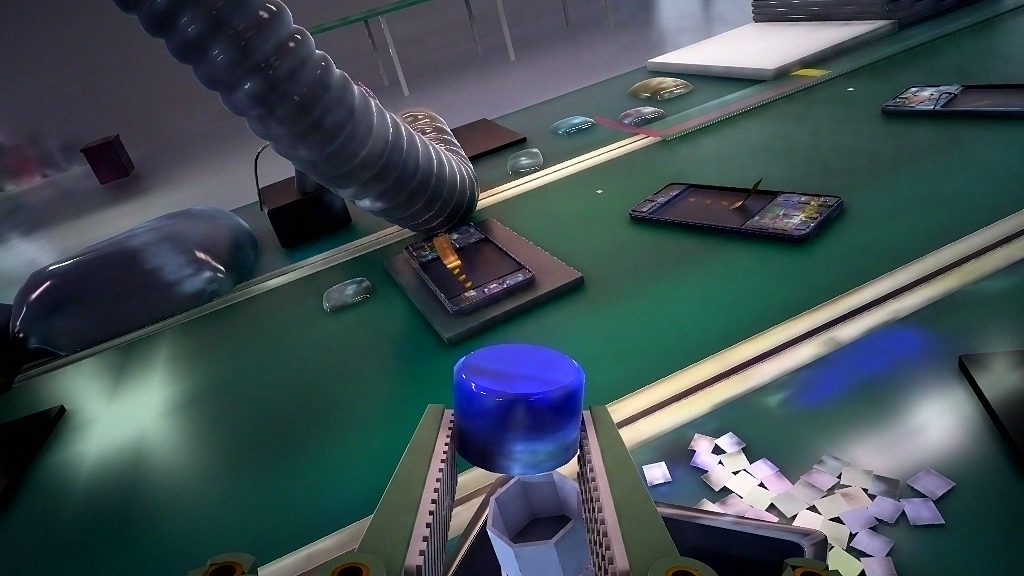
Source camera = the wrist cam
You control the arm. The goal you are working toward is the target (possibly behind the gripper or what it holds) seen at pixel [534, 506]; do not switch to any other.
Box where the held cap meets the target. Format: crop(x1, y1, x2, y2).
crop(360, 270, 640, 550)
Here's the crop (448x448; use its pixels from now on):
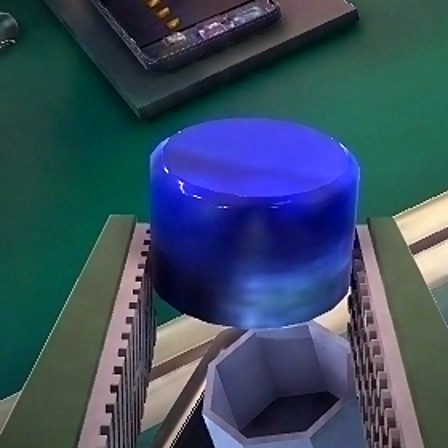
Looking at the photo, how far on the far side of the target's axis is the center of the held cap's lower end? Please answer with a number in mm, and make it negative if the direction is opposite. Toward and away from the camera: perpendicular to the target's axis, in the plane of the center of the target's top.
+4.4
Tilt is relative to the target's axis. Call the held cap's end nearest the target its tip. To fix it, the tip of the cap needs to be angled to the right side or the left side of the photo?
It needs to be angled to the right side.
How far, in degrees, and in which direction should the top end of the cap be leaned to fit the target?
18° to the left
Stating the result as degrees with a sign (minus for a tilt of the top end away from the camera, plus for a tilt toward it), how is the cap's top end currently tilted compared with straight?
-7°
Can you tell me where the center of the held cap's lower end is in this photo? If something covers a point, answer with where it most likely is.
[249, 270]
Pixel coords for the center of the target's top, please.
[279, 378]
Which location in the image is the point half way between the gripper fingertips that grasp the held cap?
[251, 286]
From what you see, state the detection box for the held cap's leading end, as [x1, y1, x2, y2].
[149, 221, 350, 328]
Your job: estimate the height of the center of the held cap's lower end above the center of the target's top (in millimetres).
21.1
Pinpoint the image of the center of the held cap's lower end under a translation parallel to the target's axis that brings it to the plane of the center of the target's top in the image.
[278, 359]
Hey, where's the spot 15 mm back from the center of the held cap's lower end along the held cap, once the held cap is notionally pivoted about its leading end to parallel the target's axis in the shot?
[227, 201]
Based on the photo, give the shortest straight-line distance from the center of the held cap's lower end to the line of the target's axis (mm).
4.5
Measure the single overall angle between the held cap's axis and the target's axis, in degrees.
19
